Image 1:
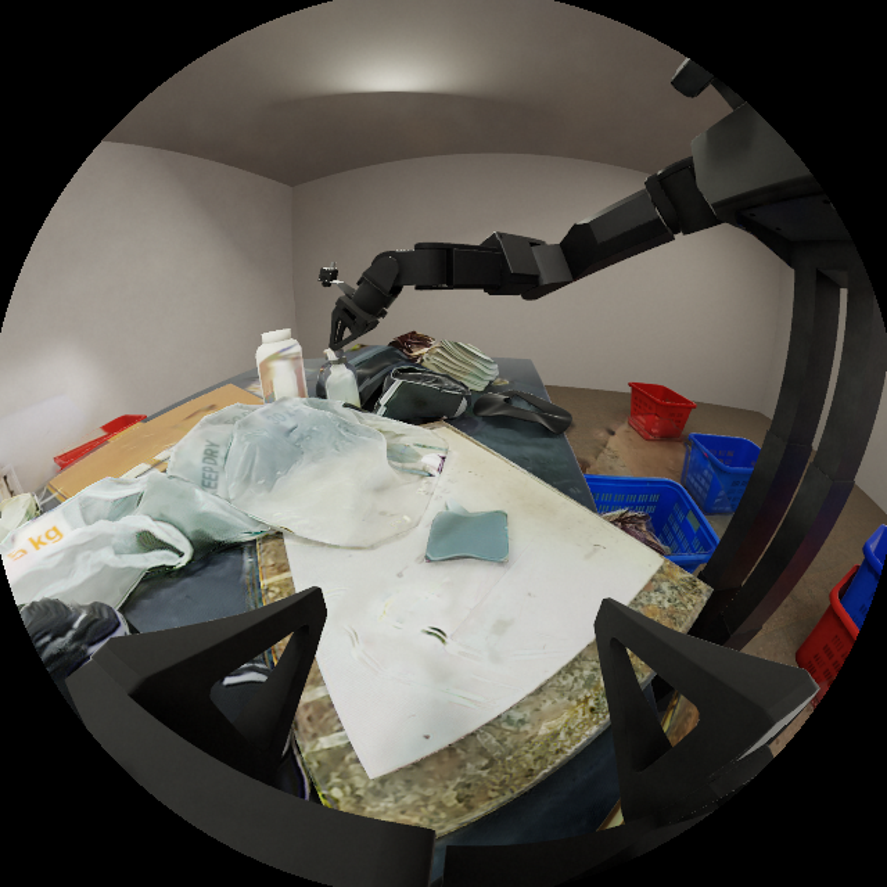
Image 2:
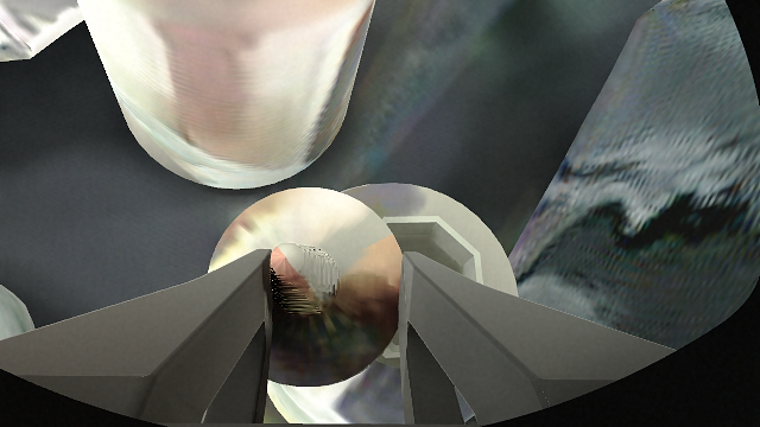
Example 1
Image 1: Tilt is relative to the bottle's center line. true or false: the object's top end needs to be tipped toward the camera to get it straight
false
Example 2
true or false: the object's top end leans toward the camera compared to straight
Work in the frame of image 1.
true
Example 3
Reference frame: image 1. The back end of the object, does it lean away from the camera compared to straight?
No
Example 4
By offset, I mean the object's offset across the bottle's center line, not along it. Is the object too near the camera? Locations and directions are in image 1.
Yes
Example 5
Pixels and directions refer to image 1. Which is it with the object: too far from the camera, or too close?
Too close to the camera, 21.4 mm.
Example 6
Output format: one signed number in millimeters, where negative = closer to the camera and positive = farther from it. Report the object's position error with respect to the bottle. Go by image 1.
-21.4
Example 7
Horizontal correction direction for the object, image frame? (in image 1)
right
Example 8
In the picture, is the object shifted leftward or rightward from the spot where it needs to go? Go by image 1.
It's shifted leftward.
